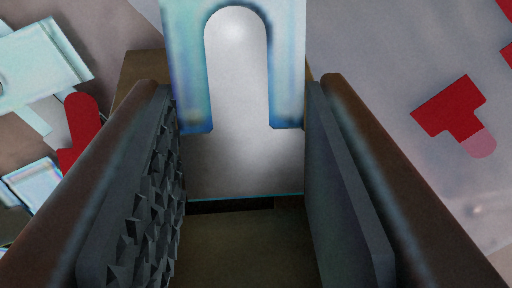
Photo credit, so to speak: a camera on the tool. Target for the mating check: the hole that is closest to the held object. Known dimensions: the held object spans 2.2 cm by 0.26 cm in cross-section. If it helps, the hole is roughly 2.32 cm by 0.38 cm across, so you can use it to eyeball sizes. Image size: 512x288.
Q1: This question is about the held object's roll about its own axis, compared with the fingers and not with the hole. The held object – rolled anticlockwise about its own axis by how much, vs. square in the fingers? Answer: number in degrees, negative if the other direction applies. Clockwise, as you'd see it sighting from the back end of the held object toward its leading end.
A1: 1.3
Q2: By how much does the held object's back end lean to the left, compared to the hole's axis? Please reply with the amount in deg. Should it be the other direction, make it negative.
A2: 0.7
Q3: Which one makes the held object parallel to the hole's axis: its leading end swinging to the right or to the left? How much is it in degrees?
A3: 0.7 degrees left
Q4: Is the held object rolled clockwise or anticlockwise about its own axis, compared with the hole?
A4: Clockwise
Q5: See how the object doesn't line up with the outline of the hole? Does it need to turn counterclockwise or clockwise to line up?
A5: counterclockwise
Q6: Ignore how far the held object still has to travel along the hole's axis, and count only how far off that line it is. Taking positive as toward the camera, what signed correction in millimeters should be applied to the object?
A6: -1 mm
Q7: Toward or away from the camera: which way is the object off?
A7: Toward the camera
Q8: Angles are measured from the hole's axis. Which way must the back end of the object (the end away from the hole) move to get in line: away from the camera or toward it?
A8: Toward it
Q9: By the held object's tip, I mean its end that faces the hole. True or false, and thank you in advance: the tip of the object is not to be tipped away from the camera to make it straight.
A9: False
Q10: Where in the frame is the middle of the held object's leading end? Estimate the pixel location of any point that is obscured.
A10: [245, 196]
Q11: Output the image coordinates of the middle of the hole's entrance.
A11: [216, 206]
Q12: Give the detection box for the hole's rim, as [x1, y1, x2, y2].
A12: [155, 195, 276, 217]
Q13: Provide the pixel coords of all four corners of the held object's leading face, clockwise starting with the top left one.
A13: [189, 195], [302, 188], [303, 197], [188, 204]
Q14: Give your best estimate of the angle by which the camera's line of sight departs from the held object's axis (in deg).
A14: 49.0
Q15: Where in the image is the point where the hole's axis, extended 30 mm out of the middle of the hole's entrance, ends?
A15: [202, 70]
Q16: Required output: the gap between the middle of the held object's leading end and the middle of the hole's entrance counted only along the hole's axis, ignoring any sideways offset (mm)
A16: 3
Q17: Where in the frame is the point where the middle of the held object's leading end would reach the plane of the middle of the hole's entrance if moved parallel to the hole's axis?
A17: [246, 206]
